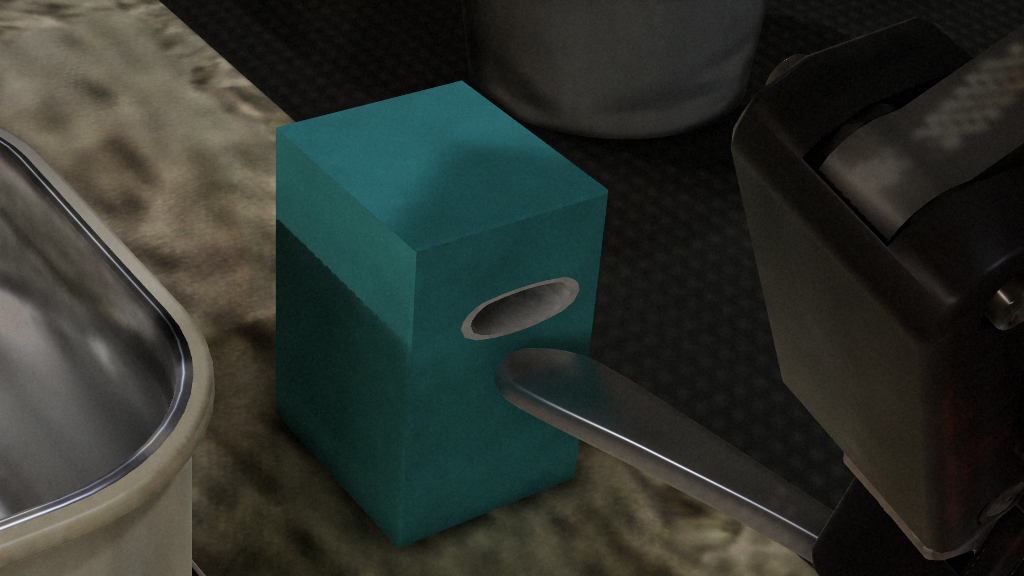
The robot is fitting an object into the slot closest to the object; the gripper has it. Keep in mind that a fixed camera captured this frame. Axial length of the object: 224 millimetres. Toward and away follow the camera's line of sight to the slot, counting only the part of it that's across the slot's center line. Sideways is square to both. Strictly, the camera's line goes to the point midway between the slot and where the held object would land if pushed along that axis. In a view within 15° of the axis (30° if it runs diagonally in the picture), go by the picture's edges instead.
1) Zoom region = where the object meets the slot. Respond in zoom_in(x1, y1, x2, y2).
zoom_in(360, 96, 840, 576)
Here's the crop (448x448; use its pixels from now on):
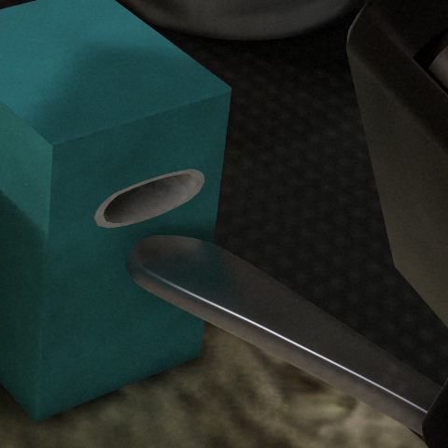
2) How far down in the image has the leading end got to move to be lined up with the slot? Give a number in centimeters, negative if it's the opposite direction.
-0.8
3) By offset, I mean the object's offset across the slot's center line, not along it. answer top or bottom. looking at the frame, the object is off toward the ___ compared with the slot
bottom
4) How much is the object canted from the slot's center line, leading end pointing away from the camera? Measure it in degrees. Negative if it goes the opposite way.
8.8
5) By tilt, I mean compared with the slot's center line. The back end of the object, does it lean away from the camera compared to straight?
No
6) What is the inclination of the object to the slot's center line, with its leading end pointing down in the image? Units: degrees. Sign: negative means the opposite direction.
7.6
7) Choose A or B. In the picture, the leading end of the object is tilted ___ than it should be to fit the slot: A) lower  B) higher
A
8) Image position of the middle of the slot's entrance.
(150, 198)
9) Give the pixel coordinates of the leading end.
(142, 245)
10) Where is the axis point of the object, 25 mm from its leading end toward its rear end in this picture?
(223, 293)
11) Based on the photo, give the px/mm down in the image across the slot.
5.3
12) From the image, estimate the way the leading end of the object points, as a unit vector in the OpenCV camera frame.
[-0.57, -0.31, 0.76]
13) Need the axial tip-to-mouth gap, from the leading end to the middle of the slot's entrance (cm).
0.5
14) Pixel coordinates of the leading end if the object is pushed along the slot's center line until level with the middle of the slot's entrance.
(128, 232)
